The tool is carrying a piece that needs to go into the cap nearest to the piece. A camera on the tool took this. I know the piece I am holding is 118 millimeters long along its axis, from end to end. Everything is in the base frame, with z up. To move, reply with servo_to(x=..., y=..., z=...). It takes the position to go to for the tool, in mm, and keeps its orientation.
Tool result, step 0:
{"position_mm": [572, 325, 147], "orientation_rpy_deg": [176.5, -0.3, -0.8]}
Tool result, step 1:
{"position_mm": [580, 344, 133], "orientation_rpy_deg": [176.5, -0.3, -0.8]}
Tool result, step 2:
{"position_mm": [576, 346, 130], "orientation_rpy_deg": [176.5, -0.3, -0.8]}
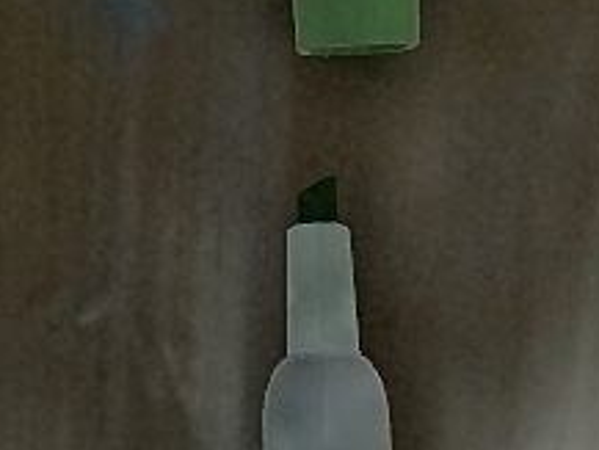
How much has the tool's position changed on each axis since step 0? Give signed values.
[4, 21, -17]

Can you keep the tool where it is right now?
servo_to(x=576, y=346, z=130)
